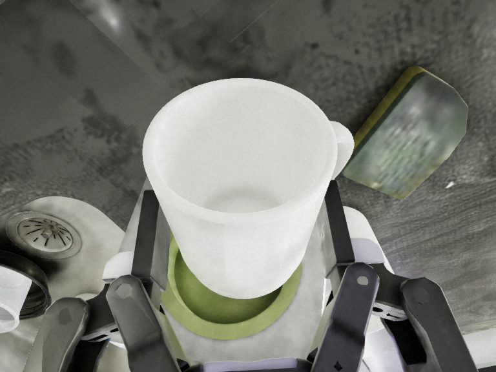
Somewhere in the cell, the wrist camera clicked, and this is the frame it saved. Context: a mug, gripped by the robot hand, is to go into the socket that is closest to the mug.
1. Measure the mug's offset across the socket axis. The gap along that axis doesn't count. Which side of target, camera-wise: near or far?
Far.
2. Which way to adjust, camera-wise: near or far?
Near.
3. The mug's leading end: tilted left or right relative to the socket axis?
left
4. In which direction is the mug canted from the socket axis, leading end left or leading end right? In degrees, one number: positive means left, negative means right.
2.5
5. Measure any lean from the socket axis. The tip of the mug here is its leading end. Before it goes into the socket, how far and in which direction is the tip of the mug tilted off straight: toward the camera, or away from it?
8.4° toward the camera
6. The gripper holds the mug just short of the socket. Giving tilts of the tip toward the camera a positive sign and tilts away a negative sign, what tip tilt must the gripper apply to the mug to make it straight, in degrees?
-8.4°
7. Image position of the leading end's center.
(243, 241)
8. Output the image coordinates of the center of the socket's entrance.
(227, 257)
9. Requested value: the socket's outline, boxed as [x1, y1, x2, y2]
[166, 202, 288, 324]
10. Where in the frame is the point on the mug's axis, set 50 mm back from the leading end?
(241, 193)
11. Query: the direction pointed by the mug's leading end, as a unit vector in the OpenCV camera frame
[0.00, 0.58, 0.82]
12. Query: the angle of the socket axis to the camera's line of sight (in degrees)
14.3 deg
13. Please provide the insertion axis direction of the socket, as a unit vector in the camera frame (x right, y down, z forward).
[0.02, 0.45, 0.89]
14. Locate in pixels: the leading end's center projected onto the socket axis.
(227, 255)
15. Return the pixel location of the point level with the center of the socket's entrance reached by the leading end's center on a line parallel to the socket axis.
(243, 244)
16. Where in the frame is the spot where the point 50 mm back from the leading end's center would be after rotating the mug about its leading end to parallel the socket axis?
(240, 208)
